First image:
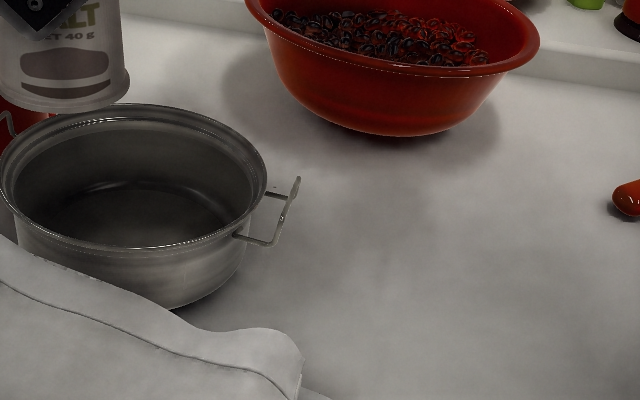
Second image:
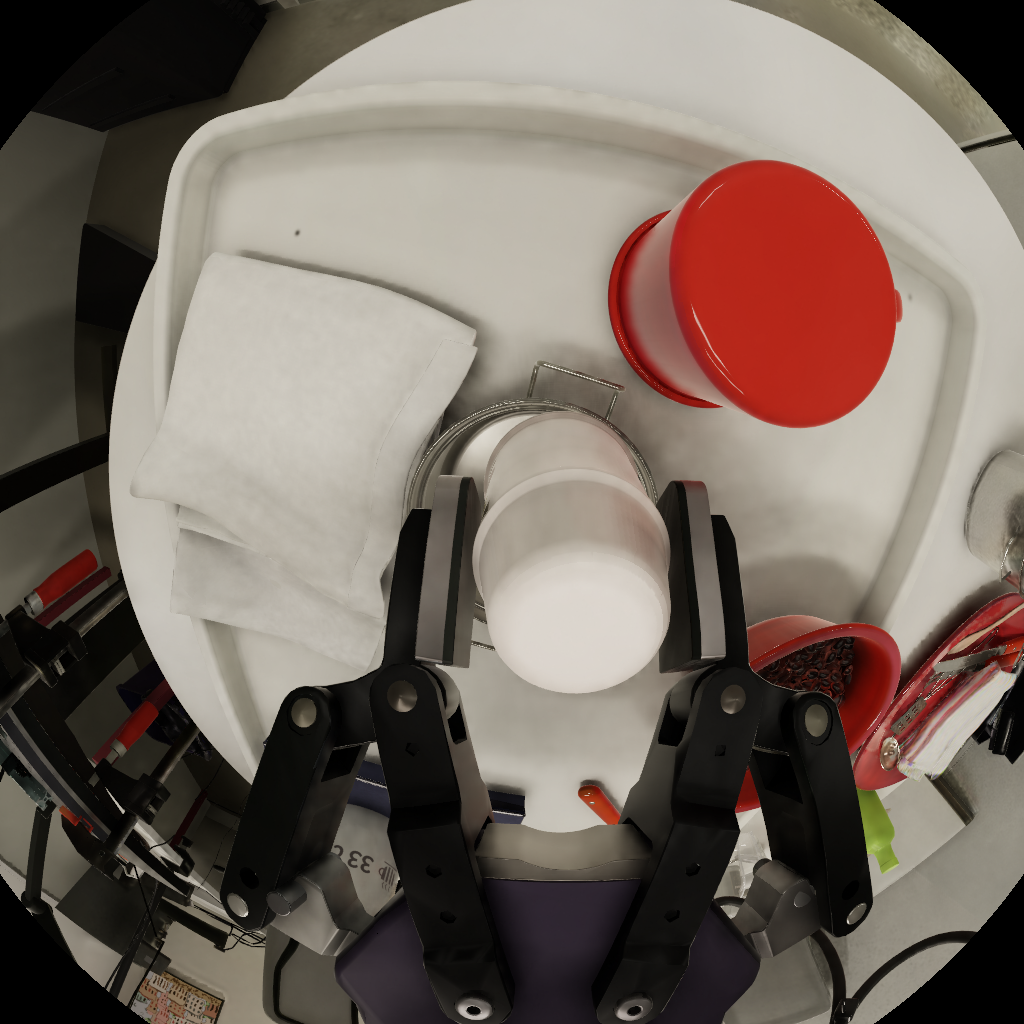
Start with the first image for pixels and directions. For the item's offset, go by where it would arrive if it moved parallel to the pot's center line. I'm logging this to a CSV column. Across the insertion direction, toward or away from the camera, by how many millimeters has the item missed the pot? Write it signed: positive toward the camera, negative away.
-12.5
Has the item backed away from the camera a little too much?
Yes
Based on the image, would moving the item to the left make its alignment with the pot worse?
Yes
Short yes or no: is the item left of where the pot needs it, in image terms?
Yes
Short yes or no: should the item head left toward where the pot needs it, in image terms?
No
